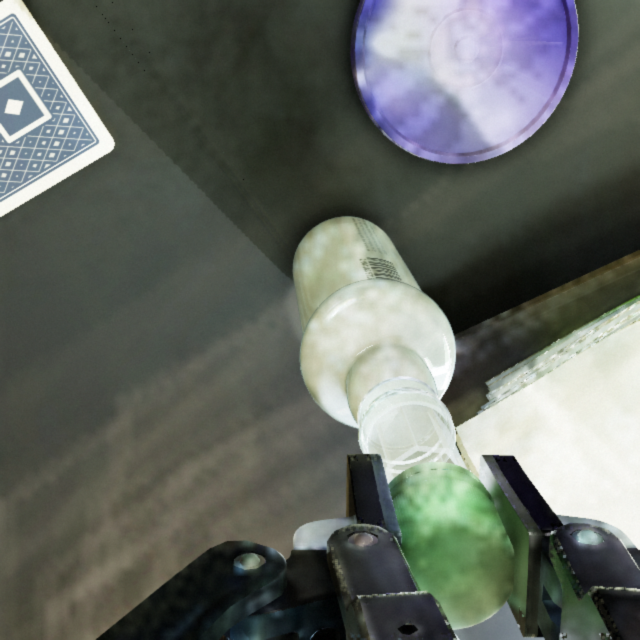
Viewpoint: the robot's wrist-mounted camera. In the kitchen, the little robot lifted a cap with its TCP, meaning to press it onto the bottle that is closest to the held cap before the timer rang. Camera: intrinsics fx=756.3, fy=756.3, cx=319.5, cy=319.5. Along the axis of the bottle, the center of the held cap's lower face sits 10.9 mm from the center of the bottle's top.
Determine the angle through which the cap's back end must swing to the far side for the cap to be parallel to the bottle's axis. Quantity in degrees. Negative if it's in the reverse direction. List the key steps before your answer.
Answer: If it were straight, the cap would be seen about 39° from end-on
It's seen about 33° from end-on
Its back end leans 39 - 33 = 6° to the near side, so its leading end points to the far side
So: 6
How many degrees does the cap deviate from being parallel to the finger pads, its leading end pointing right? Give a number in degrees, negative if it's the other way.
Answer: 0
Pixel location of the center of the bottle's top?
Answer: (424, 482)
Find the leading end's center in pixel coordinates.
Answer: (433, 512)
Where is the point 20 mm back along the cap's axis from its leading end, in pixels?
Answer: (450, 569)
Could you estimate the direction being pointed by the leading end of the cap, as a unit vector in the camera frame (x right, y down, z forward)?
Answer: [-0.02, -0.30, 0.95]
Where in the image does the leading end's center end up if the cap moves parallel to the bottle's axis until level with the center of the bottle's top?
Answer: (422, 483)
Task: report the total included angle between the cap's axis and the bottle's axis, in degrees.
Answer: 6 deg
